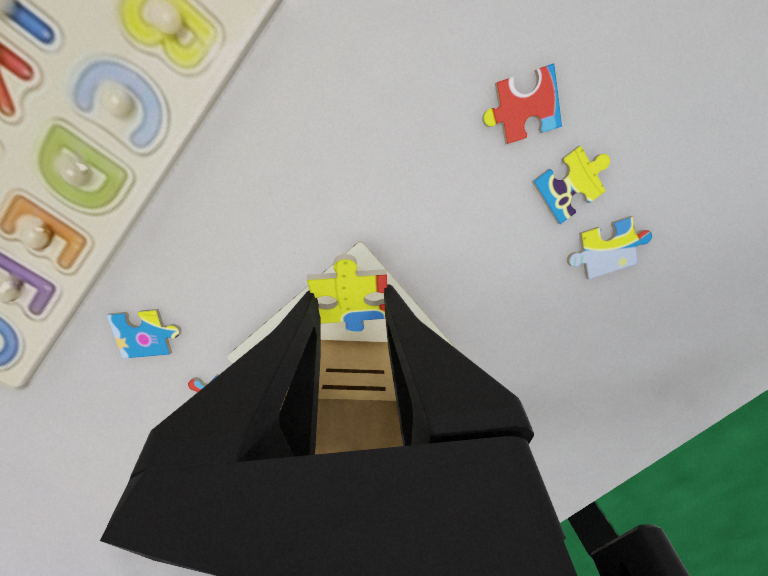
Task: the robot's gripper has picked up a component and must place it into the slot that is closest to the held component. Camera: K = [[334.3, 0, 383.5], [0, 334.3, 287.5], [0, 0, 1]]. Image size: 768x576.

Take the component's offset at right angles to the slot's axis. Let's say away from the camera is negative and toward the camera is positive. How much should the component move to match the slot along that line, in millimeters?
+4 mm
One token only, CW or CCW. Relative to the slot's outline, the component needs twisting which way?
CW
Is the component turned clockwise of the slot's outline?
No.
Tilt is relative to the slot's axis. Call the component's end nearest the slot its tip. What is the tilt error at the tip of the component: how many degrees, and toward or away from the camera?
34° away from the camera
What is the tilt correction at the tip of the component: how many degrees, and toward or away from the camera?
34° toward the camera
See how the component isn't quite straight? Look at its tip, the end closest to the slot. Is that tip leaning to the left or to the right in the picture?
Right
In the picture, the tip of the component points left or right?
right
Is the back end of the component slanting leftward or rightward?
It slants leftward.
